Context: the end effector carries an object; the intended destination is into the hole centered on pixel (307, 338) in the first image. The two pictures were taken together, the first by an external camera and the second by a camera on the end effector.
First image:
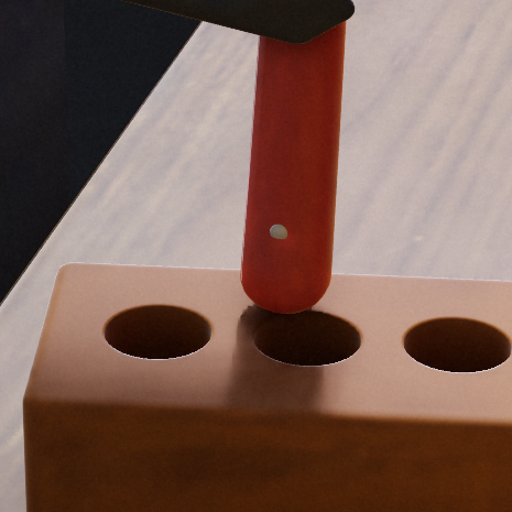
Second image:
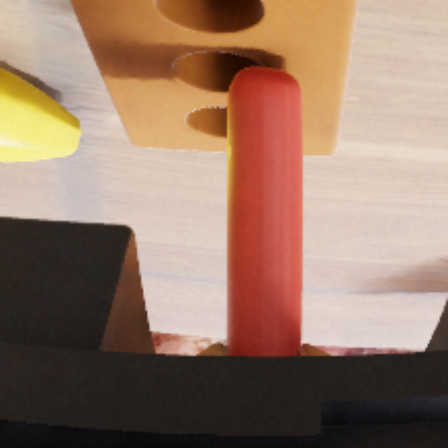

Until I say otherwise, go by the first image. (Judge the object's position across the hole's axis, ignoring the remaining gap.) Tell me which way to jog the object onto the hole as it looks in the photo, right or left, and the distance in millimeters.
Right, 4.5 millimeters
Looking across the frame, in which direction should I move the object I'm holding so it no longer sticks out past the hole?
To the right.
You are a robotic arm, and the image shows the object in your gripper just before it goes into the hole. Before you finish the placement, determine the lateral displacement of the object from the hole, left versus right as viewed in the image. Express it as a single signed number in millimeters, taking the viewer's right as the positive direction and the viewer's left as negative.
-4.5 mm
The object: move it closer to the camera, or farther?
Closer
